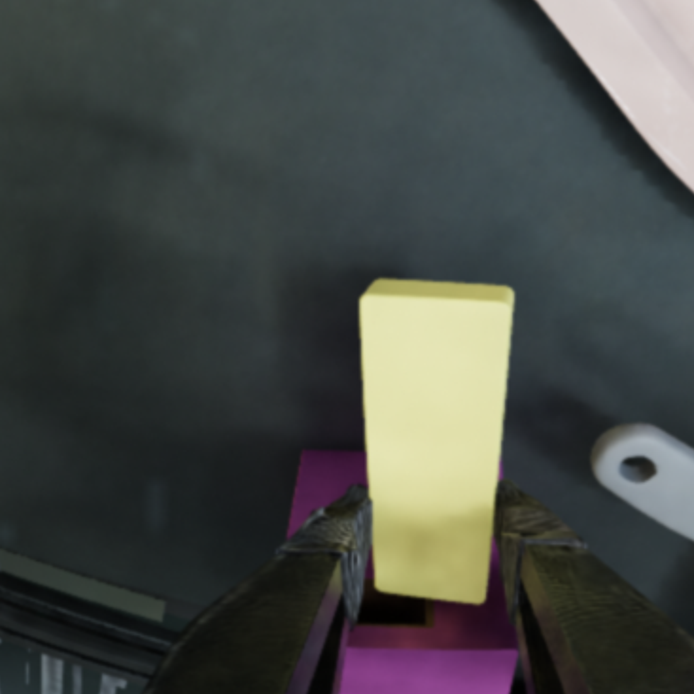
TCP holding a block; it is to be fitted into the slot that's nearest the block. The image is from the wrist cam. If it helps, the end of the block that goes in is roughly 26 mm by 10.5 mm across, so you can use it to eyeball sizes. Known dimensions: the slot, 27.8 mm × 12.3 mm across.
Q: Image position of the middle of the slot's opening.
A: (367, 601)

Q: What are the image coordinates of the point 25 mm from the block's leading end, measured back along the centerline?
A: (433, 506)

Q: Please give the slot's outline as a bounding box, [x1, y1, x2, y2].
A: [306, 578, 426, 625]

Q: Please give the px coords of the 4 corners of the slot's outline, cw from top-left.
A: (312, 578), (426, 582), (426, 625), (306, 621)

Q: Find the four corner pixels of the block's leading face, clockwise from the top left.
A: (384, 562), (488, 575), (483, 607), (375, 593)

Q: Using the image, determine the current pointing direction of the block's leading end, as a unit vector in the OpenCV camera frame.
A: [-0.04, 0.85, 0.53]

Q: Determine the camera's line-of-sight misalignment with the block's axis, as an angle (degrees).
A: 42

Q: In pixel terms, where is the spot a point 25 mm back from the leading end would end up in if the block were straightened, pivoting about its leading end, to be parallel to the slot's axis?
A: (435, 516)

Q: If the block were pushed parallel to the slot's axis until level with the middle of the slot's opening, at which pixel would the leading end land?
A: (432, 588)

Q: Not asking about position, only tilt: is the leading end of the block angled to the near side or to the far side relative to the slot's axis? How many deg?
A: 7 deg to the near side

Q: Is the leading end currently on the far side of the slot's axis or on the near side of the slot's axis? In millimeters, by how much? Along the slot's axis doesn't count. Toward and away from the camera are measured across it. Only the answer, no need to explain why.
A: 3.5 mm to the far side

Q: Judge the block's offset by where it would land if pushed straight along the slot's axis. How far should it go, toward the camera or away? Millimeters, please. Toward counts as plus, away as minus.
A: +3.5 mm

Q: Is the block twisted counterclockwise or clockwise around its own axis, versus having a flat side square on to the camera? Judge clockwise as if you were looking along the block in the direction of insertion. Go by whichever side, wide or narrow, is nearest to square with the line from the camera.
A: Clockwise

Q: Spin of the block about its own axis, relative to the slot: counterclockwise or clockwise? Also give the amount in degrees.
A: 9 deg clockwise

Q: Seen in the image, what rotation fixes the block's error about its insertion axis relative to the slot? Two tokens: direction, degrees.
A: anticlockwise 9

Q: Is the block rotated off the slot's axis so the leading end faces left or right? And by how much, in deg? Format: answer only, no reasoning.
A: 1 deg right

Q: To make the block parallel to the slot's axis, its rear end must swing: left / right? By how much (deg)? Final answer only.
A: 1 deg right

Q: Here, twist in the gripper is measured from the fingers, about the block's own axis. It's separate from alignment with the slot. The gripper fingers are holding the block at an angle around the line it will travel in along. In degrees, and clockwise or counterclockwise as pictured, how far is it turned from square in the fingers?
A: 10 degrees, clockwise

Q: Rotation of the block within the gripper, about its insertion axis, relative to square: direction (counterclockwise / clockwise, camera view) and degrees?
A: clockwise, 10°
